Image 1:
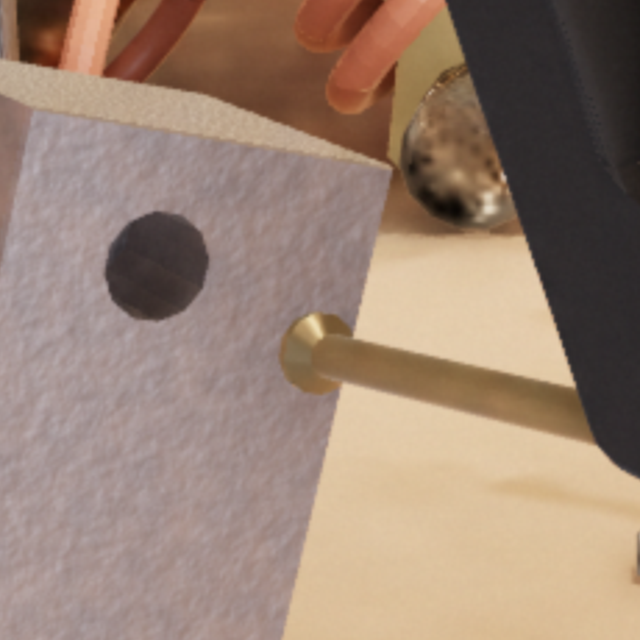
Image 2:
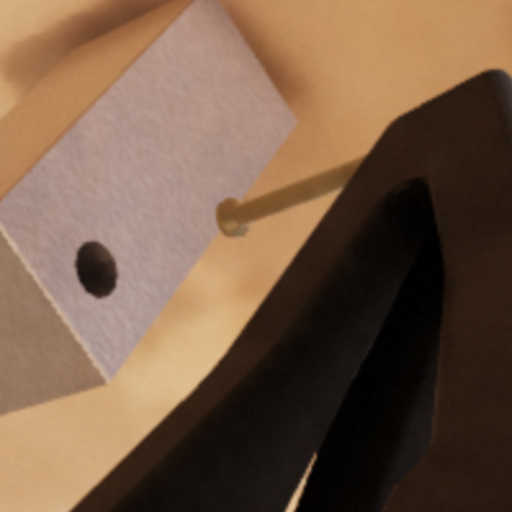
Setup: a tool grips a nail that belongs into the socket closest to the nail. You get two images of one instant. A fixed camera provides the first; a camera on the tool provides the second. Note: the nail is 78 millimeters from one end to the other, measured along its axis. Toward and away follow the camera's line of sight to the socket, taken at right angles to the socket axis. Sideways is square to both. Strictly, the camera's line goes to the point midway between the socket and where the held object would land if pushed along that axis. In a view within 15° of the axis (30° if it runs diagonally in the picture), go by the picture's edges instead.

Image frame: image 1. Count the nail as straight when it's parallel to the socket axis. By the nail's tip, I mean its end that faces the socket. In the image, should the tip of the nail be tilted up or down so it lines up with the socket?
up
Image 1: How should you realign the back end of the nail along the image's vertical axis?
Tilt it down
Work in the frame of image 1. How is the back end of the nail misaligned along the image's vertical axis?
Tilted up
